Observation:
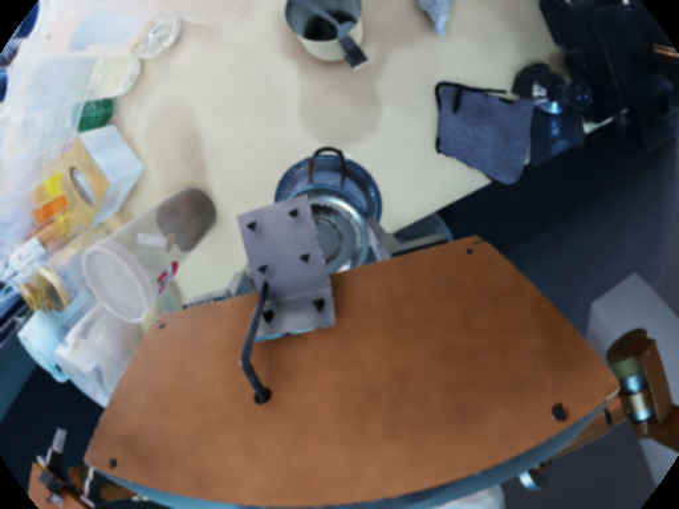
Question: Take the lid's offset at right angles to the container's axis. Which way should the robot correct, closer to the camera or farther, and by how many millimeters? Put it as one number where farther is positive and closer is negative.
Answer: -4.4 mm
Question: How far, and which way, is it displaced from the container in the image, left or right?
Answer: 2.0 mm left
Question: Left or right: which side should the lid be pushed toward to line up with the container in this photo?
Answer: right
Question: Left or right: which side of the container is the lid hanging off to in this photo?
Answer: left
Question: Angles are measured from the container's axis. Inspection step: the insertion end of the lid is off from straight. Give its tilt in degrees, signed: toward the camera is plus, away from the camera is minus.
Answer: -4°
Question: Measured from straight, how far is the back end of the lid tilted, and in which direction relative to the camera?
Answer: 4°, toward the camera
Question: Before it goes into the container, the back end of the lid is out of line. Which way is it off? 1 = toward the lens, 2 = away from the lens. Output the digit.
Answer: 1
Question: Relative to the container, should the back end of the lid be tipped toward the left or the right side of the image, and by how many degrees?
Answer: Toward the left side, 7 degrees
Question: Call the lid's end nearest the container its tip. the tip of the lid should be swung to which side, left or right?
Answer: right
